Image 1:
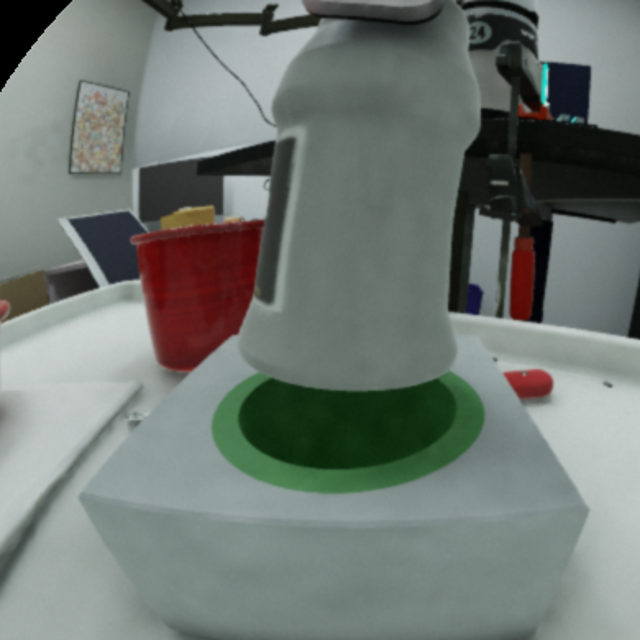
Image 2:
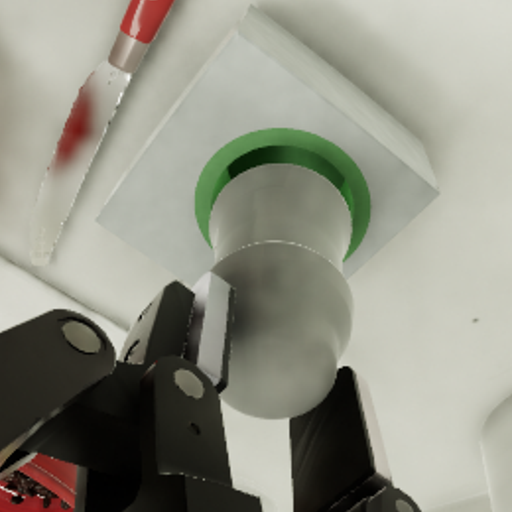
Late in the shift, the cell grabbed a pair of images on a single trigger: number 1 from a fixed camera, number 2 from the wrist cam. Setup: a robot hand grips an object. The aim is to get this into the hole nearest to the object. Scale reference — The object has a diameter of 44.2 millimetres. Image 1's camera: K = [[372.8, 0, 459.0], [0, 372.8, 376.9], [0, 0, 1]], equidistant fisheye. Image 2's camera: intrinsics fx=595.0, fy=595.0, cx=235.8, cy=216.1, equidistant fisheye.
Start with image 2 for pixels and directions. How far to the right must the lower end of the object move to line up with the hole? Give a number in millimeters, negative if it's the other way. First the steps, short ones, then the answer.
Leading end at (280, 228), hole at (282, 210)
Gap along the axis ≈ 12.2 mm
Pushed straight in, it lands at (282, 208)
Its miss has a component of 0.3 px to the right
Scale that way ≈ 3.02 px/mm
Offset = 0.3 / 3.02 = 0.1 mm
=> -0.1
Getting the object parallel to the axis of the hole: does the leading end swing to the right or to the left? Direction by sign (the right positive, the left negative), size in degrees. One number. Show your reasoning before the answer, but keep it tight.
Leading end at (280, 228)
50 mm back along its center line: (274, 323)
If it were straight, that would be at (268, 336)
The difference has a component of 4.9 px to the right
At about 4.13 px/mm, that's 4.9 / 4.13 = 1.2 mm
Its tail end leans asin(1.2 / 50) = 1° that way, so its leading end points to the left
=> 1
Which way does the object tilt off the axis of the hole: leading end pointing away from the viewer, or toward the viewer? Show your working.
Leading end at (280, 228)
50 mm back along its center line: (274, 323)
If it were straight, that would be at (268, 336)
The difference has a component of 12.9 px toward the viewer
At about 3.06 px/mm, that's 12.9 / 3.06 = 4.2 mm
Its tail end leans asin(4.2 / 50) = 5° that way, so its leading end points away from the viewer
=> Away
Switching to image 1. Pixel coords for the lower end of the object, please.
(347, 346)
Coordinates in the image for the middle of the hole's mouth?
(346, 400)
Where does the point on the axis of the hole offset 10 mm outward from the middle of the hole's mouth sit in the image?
(344, 356)
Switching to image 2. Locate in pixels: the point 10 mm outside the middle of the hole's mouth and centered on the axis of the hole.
(280, 226)
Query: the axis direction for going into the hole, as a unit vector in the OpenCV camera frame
[0.12, -0.51, 0.85]
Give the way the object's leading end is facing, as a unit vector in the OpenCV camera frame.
[0.09, -0.44, 0.89]
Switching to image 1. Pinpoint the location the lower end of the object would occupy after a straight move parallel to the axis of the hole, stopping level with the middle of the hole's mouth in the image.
(349, 399)
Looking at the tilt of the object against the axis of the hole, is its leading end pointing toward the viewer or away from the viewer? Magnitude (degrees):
Toward, 1 deg
